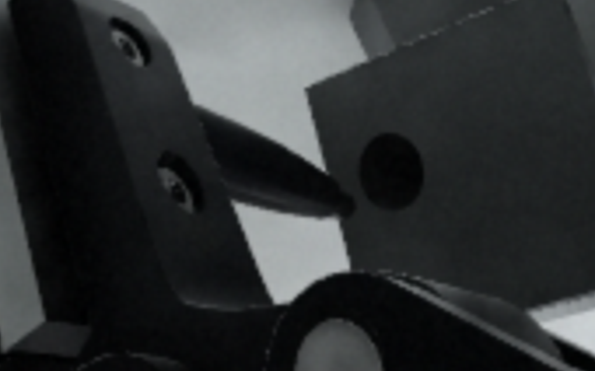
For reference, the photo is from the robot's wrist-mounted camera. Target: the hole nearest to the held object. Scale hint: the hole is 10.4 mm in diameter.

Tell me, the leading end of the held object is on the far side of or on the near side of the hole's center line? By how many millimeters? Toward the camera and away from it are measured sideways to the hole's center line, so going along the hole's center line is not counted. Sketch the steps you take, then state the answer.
Leading end at (346,206), hole at (390,171)
Gap along the axis ≈ 3.5 mm
Pushed straight in, it lands at (359,206)
Its miss has a component of 31.5 px to the far side
Scale that way ≈ 6.14 px/mm
Offset = 31.5 / 6.14 = 5.1 mm
Answer: 5.1 mm to the far side

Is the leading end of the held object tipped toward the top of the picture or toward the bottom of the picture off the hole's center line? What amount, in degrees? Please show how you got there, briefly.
Leading end at (346,206)
20 mm back along its center line: (268,175)
If it were straight, that would be at (261,204)
The difference has a component of 30.1 px toward the top of the picture
At about 8.37 px/mm, that's 30.1 / 8.37 = 3.6 mm
Its rear end leans asin(3.6 / 20) = 10° that way, so its leading end points toward the bottom of the picture
Answer: 10° down

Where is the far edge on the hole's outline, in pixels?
(358,170)

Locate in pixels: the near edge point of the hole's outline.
(423,172)

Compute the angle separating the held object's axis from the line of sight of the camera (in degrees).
31

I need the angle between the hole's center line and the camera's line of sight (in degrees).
30

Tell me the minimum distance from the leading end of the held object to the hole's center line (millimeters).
7.0
